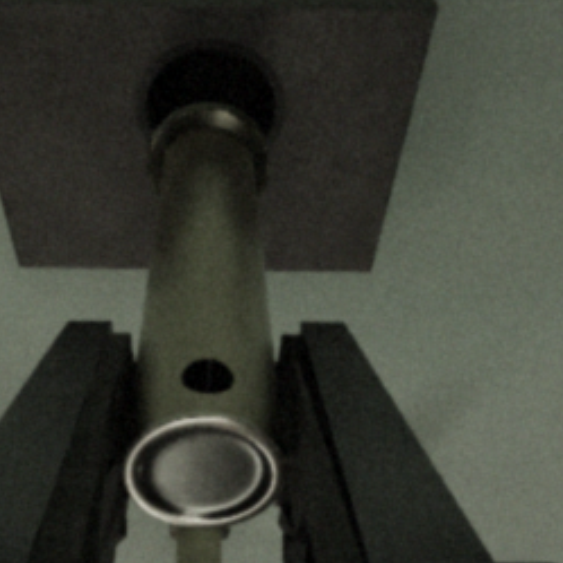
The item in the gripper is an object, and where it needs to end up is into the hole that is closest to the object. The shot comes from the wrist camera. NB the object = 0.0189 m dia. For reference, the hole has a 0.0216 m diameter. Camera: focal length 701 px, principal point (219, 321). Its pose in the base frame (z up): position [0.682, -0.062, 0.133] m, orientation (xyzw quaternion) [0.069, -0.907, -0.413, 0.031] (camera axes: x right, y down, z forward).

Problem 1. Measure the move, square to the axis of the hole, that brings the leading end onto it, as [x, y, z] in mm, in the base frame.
[-0.2, -0.1, 0.0]

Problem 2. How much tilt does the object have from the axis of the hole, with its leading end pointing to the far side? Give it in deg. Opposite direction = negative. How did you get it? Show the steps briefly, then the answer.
Leading end at (208, 161)
50 mm back along its center line: (206, 370)
If it were straight, that would be at (203, 444)
The difference has a component of 62.8 px to the near side
At about 5.53 px/mm, that's 62.8 / 5.53 = 11.4 mm
Its tail end leans asin(11.4 / 50) = 13° that way, so its leading end points to the far side
So: +13

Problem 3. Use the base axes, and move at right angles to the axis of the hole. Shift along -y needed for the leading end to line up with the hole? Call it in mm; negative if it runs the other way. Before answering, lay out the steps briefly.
Move right ≈ 0.2 mm, along [-0.99, -0.13, 0.00]
Move to the far side ≈ 0.0 mm, along [-0.13, 0.99, 0.00]
y: 0.2 × -0.13 + 0.0 × 0.99 = 0.0 mm
So: 0.0

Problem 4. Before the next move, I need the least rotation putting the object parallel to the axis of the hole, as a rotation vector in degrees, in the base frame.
[-13, -1, 0]

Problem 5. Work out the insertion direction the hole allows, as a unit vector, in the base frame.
[0.00, 0.00, -1.00]

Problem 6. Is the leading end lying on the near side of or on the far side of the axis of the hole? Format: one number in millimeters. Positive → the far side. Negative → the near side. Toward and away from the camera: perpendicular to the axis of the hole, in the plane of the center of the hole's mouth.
0.0
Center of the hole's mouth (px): (210, 111)
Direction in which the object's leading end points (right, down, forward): [-0.01, -0.59, 0.81]
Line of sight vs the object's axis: 23 deg
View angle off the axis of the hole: 32 deg
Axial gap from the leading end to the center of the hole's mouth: 13.8 mm
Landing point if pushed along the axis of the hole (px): (209, 111)
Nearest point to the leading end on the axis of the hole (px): (209, 161)
